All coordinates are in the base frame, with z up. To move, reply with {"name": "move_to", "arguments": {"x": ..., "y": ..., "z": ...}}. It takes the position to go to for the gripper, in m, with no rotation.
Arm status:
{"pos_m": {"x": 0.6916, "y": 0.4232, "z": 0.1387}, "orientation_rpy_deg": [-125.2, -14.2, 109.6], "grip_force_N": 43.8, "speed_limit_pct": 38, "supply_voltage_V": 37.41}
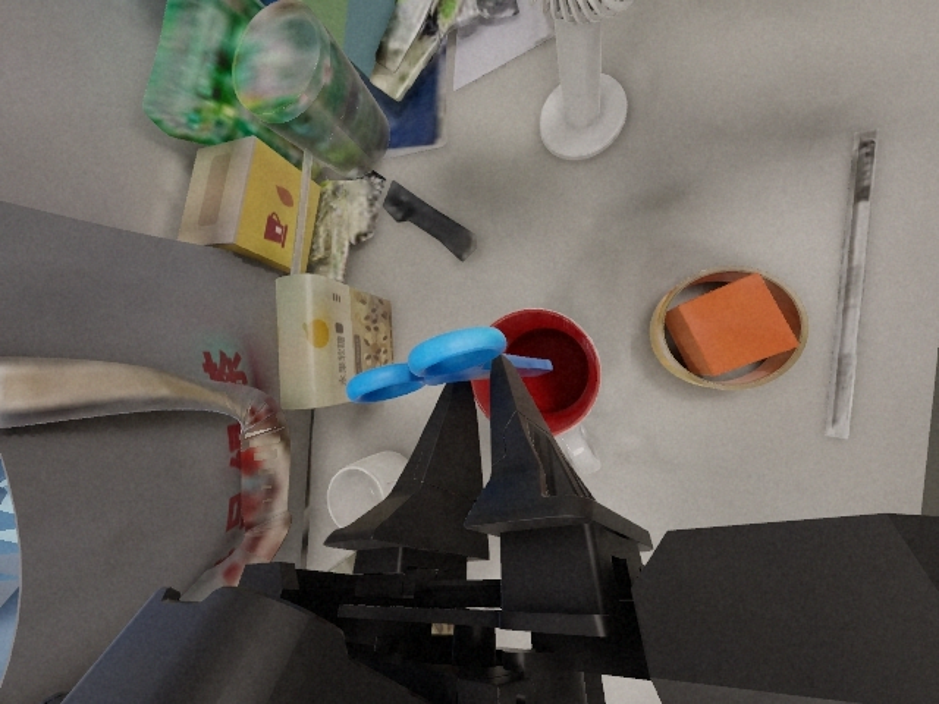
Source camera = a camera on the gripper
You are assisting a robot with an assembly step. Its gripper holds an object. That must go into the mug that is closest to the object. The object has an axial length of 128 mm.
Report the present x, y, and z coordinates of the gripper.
{"x": 0.6916, "y": 0.4232, "z": 0.1387}
